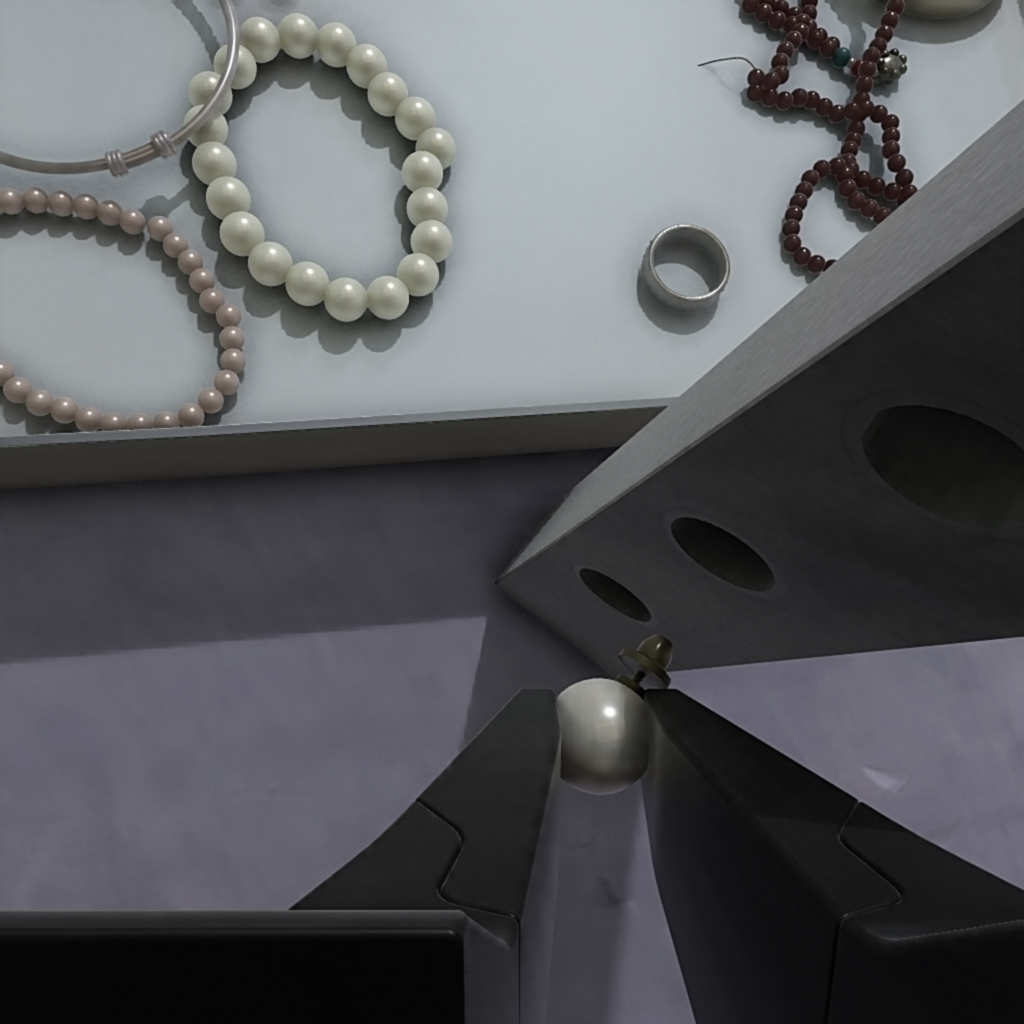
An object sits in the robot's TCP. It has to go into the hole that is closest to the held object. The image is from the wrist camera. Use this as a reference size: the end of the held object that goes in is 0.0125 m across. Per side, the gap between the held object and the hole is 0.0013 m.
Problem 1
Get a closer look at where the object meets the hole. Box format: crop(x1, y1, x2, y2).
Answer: crop(380, 430, 820, 870)
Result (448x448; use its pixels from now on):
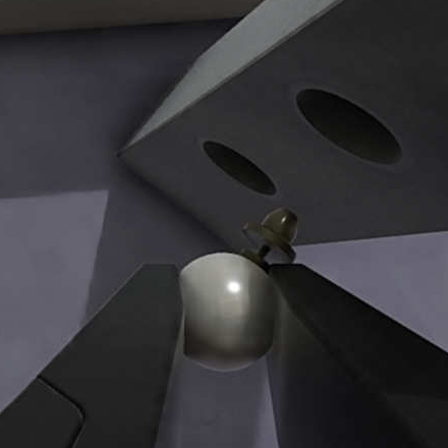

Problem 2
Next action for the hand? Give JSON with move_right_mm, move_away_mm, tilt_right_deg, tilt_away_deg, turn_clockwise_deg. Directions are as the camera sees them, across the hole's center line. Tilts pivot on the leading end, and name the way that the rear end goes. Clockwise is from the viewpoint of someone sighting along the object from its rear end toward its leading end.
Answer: {"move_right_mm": 0.0, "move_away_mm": 4.7, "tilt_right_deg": 1, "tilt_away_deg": 0, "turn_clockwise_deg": 0}
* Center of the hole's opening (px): [347, 127]
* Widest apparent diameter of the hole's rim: 122 px
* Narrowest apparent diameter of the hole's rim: 45 px
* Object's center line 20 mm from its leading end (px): [193, 355]
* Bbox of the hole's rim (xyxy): [296, 89, 402, 164]
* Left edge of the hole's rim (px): [296, 94]
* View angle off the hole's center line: 68°
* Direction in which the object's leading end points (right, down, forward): [0.59, -0.76, 0.28]

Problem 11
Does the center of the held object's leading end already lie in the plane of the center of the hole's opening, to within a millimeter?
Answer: No
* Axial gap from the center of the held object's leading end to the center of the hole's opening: 15 mm
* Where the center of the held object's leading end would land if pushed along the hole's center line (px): [355, 115]
